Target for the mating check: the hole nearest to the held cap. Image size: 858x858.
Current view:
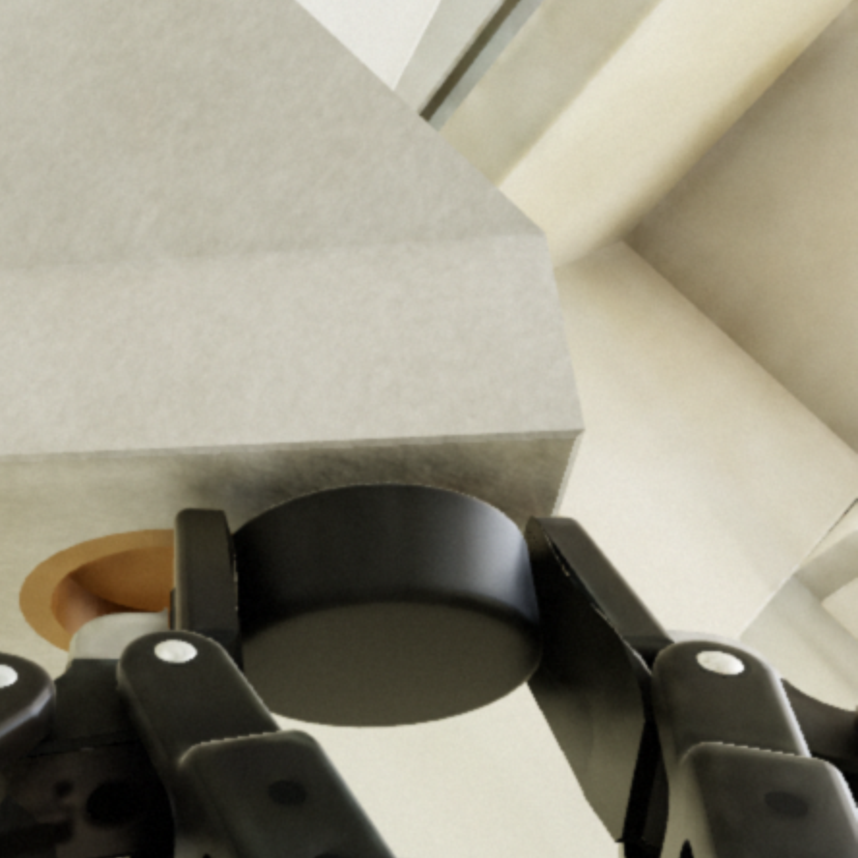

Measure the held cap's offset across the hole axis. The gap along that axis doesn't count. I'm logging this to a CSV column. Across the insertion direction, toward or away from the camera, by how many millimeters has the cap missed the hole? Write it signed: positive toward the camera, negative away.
25
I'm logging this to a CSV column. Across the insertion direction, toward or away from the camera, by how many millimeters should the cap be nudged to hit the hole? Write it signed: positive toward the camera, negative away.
-25
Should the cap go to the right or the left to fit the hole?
It should go to the left.
